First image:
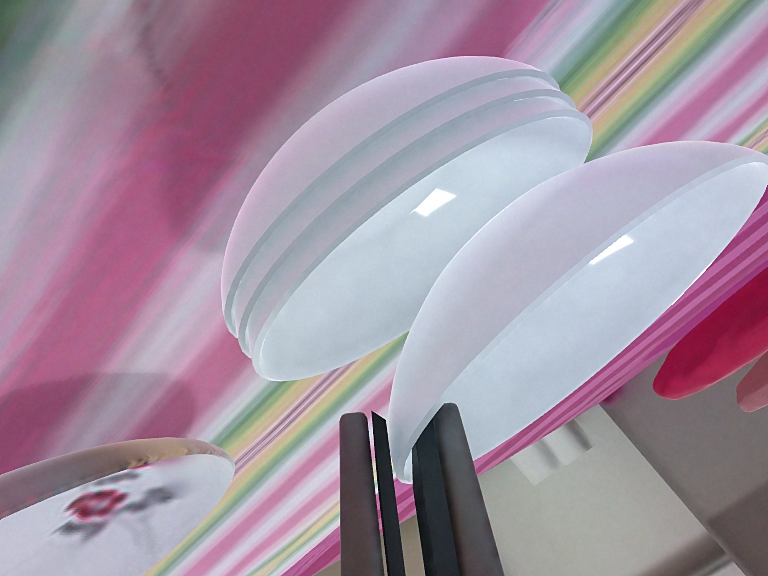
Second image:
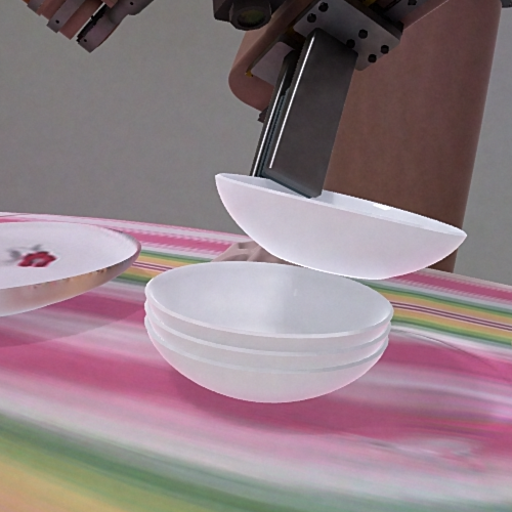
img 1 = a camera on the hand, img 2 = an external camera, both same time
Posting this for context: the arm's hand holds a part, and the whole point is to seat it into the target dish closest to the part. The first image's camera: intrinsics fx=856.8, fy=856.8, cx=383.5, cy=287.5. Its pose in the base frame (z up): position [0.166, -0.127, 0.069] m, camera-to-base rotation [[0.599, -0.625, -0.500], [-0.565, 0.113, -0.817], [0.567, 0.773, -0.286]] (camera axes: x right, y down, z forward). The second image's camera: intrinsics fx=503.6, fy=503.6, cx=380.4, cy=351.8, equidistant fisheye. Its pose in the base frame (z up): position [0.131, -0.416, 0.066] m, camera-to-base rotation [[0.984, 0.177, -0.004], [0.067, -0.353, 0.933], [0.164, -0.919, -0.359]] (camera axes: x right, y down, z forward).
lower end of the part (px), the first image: [511, 253]
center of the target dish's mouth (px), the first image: [429, 259]
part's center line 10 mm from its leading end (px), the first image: [549, 294]
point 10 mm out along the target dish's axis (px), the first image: [460, 299]
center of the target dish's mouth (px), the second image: [270, 291]
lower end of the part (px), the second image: [327, 260]
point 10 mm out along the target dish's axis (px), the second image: [273, 260]
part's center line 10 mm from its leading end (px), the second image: [335, 229]
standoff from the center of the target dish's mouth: 11.6 mm
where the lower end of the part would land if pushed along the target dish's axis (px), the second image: [322, 295]
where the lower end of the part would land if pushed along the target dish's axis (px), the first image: [471, 203]
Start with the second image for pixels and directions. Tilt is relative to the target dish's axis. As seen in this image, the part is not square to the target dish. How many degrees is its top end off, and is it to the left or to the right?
5 degrees, to the right
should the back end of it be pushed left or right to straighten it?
left
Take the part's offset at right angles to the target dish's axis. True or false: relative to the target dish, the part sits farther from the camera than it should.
True
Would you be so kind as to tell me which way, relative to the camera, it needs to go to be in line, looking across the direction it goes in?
Toward the camera
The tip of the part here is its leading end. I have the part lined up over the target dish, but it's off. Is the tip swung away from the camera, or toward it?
Toward the camera.
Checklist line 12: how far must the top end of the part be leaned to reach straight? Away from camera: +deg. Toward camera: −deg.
-2°
